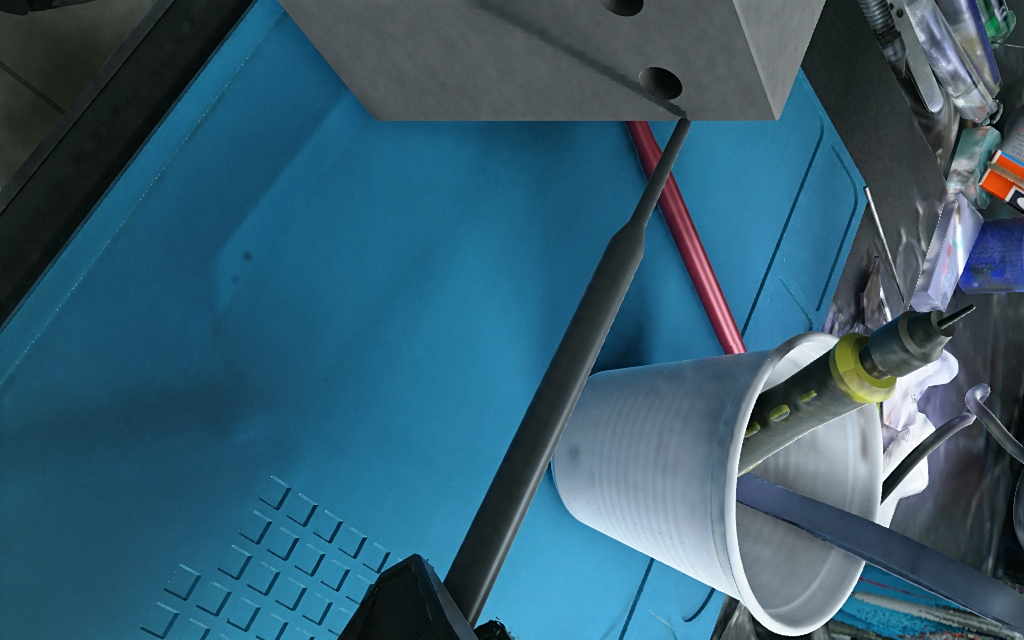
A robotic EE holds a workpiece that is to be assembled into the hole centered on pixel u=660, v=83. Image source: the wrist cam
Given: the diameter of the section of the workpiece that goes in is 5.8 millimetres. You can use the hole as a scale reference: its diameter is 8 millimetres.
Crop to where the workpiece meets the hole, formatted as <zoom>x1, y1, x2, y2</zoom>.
<zoom>540, 0, 800, 260</zoom>
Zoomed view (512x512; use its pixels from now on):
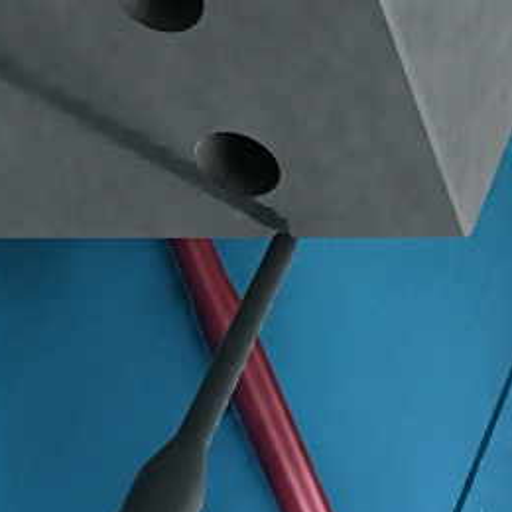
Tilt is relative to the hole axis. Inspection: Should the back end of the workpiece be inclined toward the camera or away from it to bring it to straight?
The back end should be inclined 14° away from the camera.
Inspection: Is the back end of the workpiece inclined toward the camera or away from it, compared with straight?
The back end is inclined 14° toward the camera.
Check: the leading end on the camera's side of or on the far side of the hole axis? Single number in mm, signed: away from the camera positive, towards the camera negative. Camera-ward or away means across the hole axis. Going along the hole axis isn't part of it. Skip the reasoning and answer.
5.3
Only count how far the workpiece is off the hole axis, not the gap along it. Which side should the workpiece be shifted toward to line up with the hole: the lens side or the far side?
the lens side
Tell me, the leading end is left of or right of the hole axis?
Right
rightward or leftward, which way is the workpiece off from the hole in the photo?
rightward
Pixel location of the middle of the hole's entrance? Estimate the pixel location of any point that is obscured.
(237, 164)
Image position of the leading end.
(284, 243)
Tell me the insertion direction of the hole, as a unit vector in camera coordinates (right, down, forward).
[0.40, -0.84, 0.37]
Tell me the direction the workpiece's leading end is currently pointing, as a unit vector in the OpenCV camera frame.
[0.39, -0.72, 0.58]
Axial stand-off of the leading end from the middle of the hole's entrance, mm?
1.7 mm
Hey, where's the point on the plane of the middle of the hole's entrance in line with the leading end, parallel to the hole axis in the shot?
(290, 228)
